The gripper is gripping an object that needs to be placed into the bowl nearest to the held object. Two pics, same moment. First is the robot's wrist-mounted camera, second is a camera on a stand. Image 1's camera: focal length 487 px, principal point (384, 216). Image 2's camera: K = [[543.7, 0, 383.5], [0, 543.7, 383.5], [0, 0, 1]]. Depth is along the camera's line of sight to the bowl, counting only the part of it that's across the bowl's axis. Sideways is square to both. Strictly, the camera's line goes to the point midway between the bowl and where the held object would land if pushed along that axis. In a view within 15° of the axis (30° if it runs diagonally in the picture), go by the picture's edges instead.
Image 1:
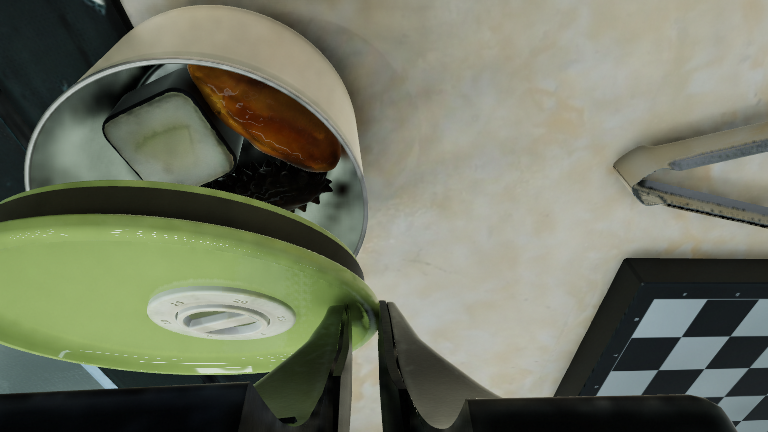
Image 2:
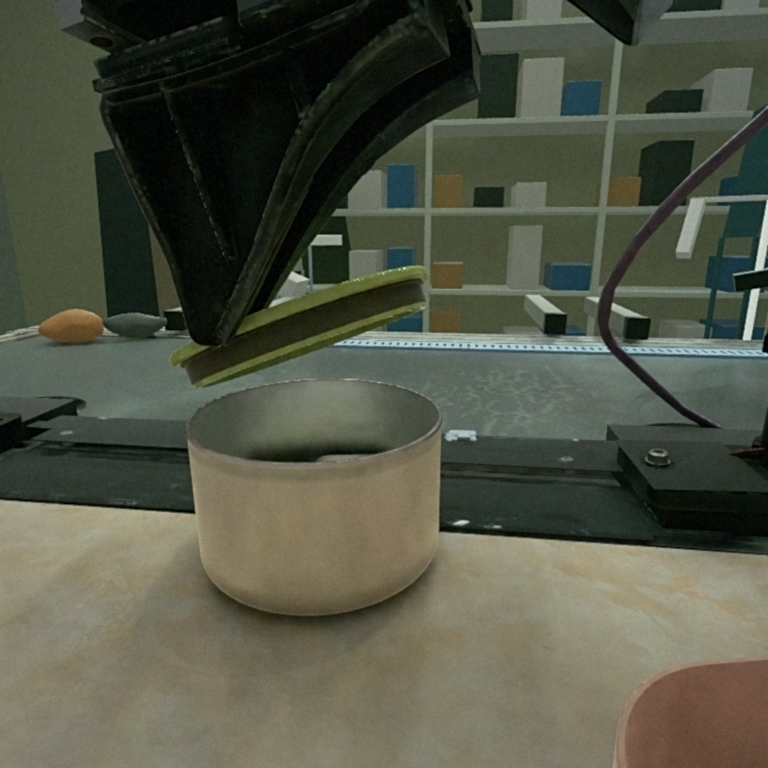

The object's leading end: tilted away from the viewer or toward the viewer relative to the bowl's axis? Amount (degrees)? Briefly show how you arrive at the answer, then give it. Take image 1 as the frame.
If it were straight, the object would be seen about 46° from end-on
It's seen about 68° from end-on
Its back end leans 68 - 46 = 22° away from the viewer, so its leading end points toward the viewer
Answer: toward, 22°

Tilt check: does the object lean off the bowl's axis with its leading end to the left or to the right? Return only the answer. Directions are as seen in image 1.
left

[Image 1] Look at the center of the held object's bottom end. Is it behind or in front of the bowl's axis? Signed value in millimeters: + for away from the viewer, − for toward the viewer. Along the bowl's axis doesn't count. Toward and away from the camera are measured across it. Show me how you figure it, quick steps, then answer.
Image 1: leading end at (189, 278), bowl at (209, 216)
Image 2: leading end at (313, 348), bowl at (317, 414)
Let g be the gap along the axis, d the offset away from image 1's camera, and s the offset to the right in image 1
s ≈ 0.0 mm
In image 1 it looks 19.8 mm out along the axis: 0.63 g + 0.78 d = 19.8
In image 2 it looks 29.4 mm out along the axis: 0.95 g + 0.25 d - 0.19 s = 29.4
Solving: g = 30.8 mm, d = 0.5 mm
Answer: 0.5
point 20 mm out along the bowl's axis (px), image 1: (197, 253)
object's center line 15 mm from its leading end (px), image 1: (180, 325)
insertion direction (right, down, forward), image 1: [-0.09, -0.60, 0.79]
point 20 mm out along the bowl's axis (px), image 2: (315, 371)
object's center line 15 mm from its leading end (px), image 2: (302, 316)
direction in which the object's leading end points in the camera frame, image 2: [0.34, 0.94, 0.07]
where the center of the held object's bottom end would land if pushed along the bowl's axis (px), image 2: (316, 413)
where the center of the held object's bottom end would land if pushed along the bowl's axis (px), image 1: (208, 217)
